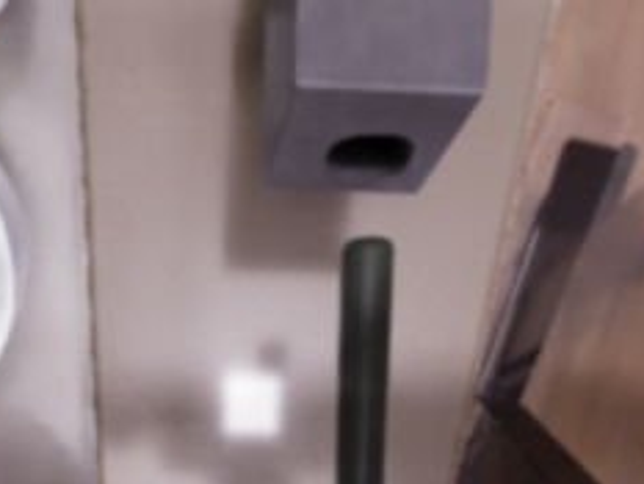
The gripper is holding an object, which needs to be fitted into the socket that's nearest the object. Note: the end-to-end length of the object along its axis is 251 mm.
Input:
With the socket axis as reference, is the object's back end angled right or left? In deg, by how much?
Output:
Right, 1°

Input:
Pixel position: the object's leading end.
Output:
(366, 241)

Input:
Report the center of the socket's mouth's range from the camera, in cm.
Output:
16.6 cm

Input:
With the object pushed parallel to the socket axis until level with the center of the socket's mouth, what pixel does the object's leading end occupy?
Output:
(371, 128)

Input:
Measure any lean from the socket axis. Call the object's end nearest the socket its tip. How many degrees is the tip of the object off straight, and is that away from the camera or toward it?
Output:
7°, toward the camera

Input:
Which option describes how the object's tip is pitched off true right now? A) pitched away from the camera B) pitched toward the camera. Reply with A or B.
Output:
B

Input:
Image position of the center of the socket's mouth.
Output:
(368, 158)

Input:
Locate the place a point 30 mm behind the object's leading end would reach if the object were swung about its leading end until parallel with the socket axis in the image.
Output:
(358, 458)

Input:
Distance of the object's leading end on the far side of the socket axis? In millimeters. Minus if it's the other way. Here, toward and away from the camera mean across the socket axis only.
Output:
-8.3

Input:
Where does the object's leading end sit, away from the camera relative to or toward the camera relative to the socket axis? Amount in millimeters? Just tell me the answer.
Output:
Toward, 8.3 mm

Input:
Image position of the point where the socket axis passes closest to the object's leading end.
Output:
(364, 264)
